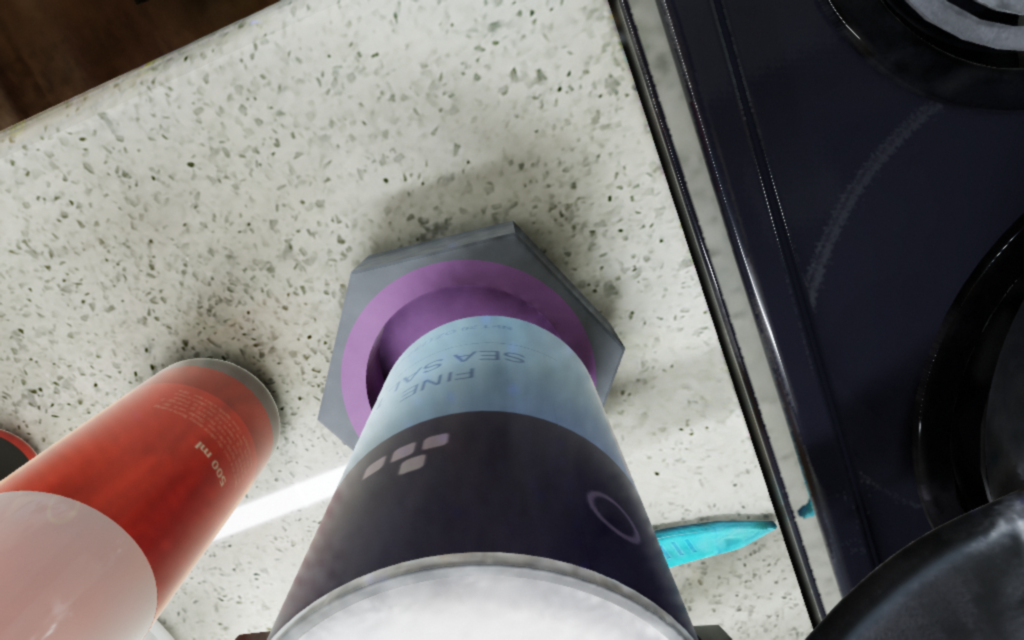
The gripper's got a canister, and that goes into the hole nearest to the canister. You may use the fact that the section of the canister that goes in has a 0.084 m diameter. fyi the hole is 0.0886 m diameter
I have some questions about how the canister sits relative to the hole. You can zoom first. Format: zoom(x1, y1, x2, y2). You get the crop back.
zoom(140, 90, 690, 640)
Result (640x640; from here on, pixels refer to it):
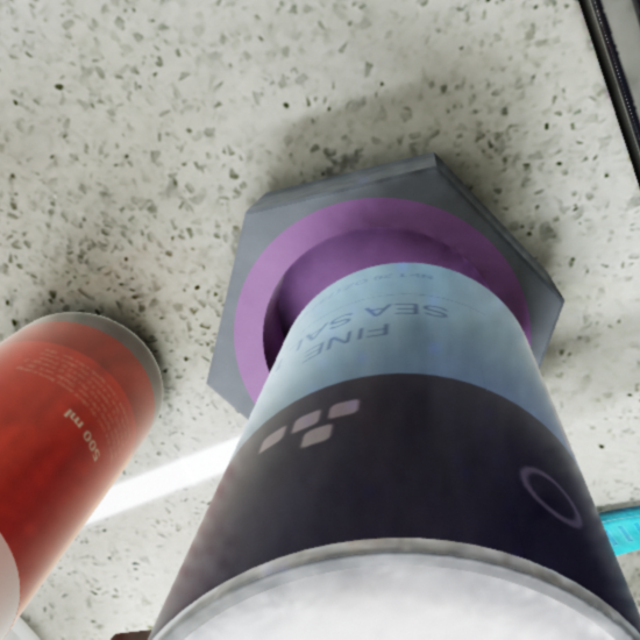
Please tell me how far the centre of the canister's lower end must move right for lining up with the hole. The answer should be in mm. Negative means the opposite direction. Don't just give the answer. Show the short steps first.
Leading end at (406, 386), hole at (383, 343)
Gap along the axis ≈ 33.9 mm
Pushed straight in, it lands at (407, 345)
Its miss has a component of 24.4 px right
Scale that way ≈ 2.7 px/mm
Offset = 24.4 / 2.7 = 9.0 mm
So: -9.0
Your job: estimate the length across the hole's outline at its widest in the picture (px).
240 px
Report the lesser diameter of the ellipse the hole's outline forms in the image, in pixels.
221 px
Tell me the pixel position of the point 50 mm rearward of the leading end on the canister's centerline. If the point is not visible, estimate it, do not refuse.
(406, 471)
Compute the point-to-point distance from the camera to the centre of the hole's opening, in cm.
26.7 cm
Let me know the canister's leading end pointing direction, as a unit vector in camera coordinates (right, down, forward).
[-0.03, -0.28, 0.96]
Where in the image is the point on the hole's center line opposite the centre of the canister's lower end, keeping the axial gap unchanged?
(379, 383)
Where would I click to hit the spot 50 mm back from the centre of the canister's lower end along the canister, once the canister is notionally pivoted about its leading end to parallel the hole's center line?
(404, 472)
